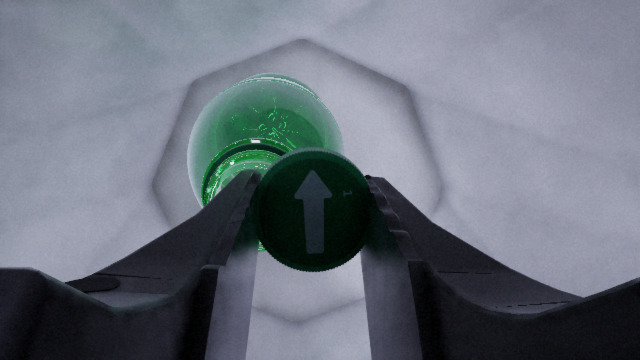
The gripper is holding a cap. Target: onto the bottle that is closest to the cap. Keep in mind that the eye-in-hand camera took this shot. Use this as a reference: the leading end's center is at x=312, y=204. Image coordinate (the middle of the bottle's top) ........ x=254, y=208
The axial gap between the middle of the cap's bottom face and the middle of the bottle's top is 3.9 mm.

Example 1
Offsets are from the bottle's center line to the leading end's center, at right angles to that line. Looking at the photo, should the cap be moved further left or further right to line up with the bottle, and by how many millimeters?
Further left, 15 mm
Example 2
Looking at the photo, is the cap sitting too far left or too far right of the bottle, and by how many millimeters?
Too far right, 15 mm
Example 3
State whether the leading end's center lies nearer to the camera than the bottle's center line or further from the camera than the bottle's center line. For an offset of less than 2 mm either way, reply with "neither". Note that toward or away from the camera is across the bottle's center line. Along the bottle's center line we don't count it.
Nearer
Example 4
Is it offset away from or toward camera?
Toward
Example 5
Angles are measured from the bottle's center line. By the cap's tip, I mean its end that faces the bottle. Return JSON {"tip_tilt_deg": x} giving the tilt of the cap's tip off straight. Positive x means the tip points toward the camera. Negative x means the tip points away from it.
{"tip_tilt_deg": -6}
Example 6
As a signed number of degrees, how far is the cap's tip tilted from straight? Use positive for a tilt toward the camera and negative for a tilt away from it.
-6°
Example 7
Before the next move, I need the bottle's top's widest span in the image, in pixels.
94
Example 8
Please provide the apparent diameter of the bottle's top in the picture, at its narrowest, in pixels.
89
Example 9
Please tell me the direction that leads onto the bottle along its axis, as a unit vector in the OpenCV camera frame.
[-0.05, -0.22, 0.97]
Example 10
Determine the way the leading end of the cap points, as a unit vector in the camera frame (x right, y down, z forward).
[-0.03, -0.11, 0.99]
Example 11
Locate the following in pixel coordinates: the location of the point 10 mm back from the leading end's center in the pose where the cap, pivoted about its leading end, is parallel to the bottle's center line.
x=314, y=215
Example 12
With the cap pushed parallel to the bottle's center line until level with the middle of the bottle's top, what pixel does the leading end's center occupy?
x=312, y=200
